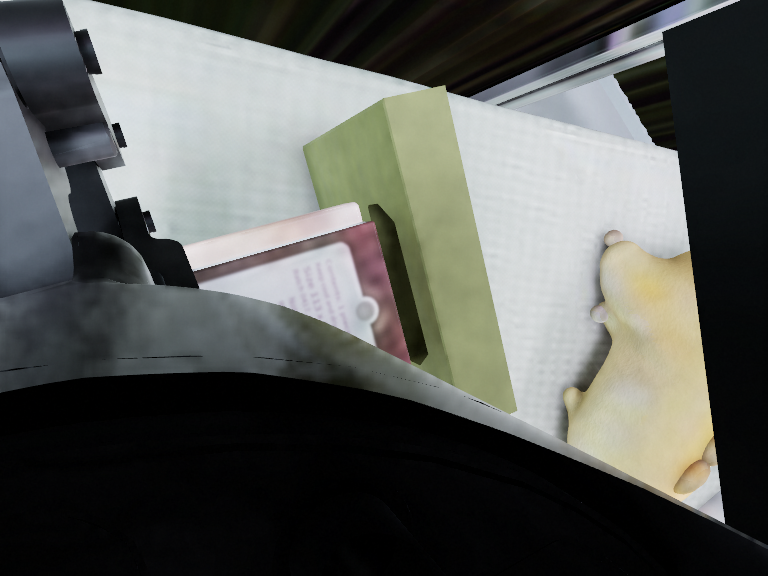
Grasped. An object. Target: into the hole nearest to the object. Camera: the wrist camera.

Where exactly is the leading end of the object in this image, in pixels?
(382, 296)
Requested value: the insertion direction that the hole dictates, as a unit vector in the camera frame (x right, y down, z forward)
[0.88, -0.32, 0.37]
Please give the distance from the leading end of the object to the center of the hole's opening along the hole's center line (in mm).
17.1 mm
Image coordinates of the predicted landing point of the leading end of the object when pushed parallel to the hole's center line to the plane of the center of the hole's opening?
(423, 281)
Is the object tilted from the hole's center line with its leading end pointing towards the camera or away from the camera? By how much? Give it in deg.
away, 1 degree
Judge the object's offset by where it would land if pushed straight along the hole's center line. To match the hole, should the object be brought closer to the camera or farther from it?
Farther
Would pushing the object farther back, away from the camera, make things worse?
No
